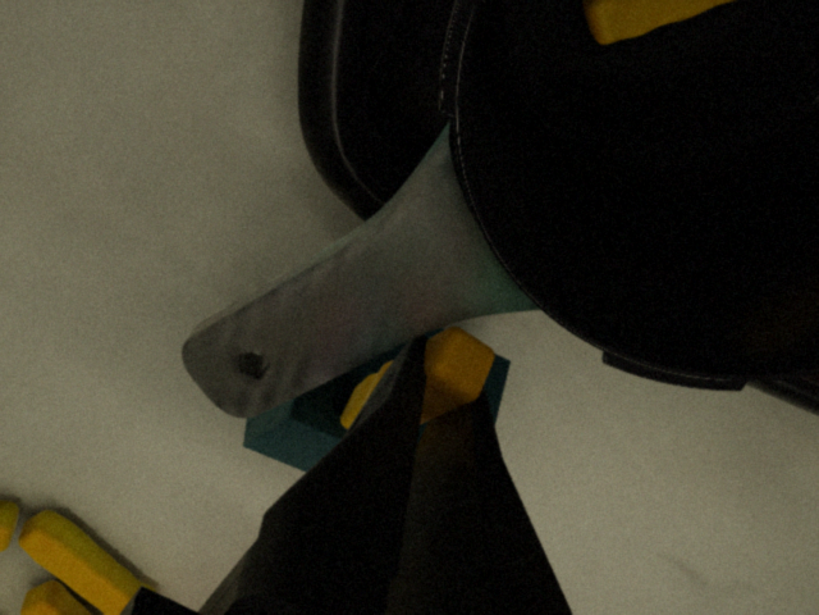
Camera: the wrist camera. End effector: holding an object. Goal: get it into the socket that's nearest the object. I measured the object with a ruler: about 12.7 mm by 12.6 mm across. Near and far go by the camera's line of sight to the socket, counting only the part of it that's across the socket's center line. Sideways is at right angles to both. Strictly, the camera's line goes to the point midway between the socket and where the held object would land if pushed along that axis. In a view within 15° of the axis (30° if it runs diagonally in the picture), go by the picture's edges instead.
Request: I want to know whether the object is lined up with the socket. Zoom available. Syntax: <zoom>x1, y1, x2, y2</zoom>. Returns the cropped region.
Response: <zoom>280, 290, 490, 500</zoom>
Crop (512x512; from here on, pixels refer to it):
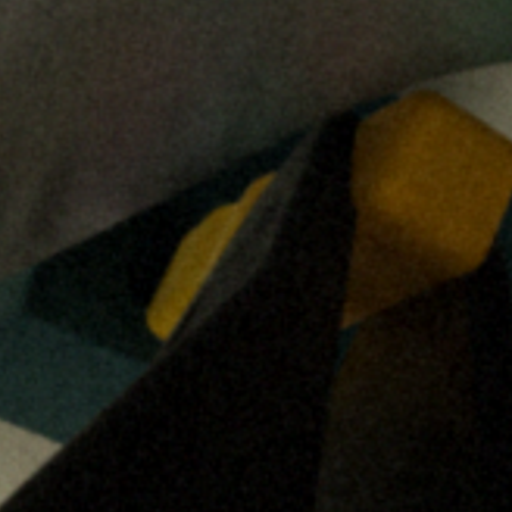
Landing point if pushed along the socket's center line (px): (194, 312)
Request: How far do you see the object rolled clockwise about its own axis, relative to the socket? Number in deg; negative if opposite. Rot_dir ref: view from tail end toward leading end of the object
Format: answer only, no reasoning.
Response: 8
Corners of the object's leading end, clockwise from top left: (181, 234), (267, 287), (222, 382), (134, 329)
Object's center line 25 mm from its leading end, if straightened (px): (309, 249)
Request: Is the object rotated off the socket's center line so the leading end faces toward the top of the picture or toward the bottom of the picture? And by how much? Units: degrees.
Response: 0 deg
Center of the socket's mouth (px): (201, 257)
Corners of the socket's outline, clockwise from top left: (161, 170), (278, 223), (242, 344), (121, 292)
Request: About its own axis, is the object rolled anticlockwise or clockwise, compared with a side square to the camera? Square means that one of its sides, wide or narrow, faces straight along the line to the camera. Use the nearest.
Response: Anticlockwise
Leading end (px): (202, 307)
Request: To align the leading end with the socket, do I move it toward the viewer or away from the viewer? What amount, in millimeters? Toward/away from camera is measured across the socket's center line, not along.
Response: Away, 3.7 mm
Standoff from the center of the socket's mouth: 2.0 mm
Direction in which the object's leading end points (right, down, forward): [-0.43, 0.30, 0.85]
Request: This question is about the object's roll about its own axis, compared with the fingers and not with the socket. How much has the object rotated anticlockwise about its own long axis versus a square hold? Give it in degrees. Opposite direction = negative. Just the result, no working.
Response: -2
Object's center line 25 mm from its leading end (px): (308, 250)
